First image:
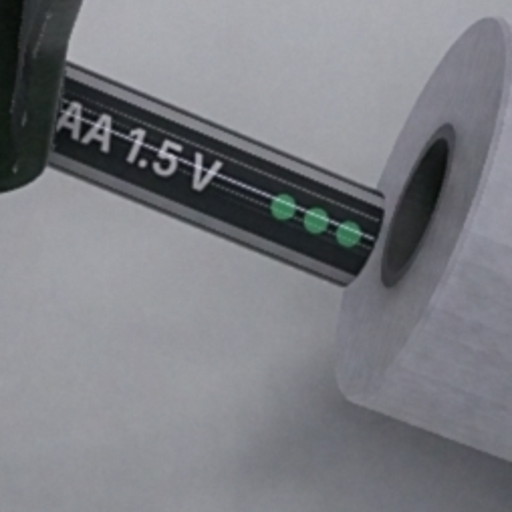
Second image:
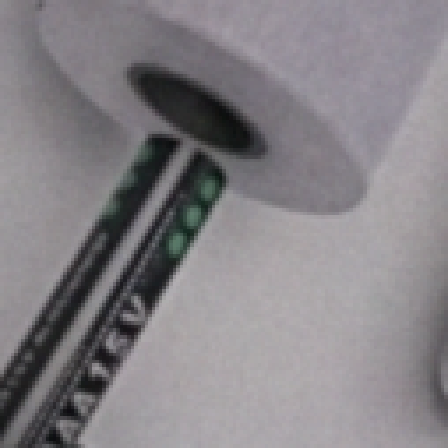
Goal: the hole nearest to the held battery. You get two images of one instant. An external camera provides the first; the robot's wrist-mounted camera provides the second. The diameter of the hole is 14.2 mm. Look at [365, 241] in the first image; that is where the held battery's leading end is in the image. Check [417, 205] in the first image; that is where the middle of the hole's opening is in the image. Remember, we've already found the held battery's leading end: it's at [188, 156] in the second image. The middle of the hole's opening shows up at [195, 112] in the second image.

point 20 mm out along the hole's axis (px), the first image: [229, 132]
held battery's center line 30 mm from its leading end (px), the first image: [87, 126]
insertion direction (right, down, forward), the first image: [0.91, 0.36, 0.18]
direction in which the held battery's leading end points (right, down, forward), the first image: [0.90, 0.39, 0.22]
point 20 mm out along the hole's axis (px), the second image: [97, 270]
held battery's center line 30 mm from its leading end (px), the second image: [47, 392]
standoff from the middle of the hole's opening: 3 mm
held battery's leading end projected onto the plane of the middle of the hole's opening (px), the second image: [202, 134]
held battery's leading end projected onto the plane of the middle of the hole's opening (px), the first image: [393, 252]

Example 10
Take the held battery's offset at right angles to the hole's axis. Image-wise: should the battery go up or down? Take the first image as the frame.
Up

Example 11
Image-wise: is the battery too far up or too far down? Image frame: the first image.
Too far down

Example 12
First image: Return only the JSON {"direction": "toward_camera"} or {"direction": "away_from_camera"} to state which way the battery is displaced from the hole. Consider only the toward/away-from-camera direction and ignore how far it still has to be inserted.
{"direction": "away_from_camera"}

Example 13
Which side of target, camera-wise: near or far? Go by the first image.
Far.

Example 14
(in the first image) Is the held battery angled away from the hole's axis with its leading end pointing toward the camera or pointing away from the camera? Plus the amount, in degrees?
away, 3 degrees

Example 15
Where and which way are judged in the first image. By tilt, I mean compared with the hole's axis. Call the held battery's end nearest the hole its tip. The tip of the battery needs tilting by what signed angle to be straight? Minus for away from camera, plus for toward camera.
+3°

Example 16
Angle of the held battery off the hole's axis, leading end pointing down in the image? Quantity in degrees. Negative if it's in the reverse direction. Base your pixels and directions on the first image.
1
